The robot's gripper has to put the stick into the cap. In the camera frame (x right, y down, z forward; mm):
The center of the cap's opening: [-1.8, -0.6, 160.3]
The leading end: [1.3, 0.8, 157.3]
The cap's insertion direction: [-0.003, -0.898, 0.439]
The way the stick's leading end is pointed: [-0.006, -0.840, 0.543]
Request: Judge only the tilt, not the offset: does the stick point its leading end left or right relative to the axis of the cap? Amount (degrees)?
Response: 0°
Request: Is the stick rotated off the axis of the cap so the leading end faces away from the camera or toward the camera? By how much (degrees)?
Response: away, 7°
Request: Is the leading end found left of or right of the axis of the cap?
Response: right
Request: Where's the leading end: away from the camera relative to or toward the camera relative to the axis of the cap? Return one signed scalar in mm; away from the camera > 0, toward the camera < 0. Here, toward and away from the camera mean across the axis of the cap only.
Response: -2.0
